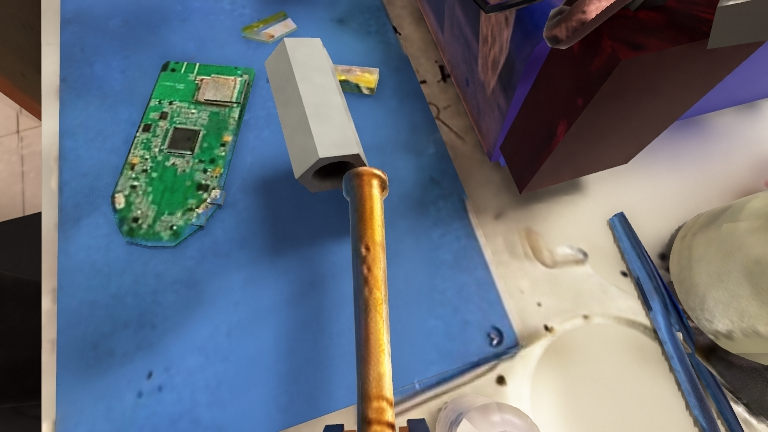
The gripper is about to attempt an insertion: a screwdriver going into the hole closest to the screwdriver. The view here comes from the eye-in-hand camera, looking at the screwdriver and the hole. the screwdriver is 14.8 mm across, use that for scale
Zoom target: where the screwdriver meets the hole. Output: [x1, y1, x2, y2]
[250, 80, 520, 350]
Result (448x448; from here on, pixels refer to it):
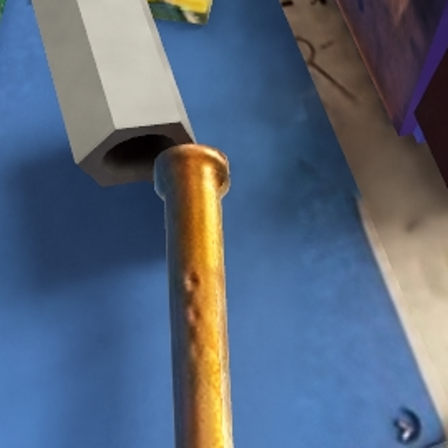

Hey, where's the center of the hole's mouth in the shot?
(139, 156)

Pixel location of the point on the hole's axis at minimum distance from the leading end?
(144, 172)

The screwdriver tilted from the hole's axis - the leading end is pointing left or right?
right

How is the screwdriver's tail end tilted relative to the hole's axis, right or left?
left

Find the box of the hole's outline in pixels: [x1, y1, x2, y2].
[101, 134, 176, 175]

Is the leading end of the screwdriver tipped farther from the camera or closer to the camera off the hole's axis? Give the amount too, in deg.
7.3 deg farther

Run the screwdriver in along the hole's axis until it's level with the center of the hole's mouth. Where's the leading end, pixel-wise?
(185, 143)

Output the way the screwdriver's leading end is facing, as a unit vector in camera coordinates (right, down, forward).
[-0.06, -0.89, 0.46]

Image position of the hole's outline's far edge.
(146, 172)

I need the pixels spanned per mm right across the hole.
5.0

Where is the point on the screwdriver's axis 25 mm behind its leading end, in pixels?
(195, 273)

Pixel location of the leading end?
(190, 159)

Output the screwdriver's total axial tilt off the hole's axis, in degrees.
15.8
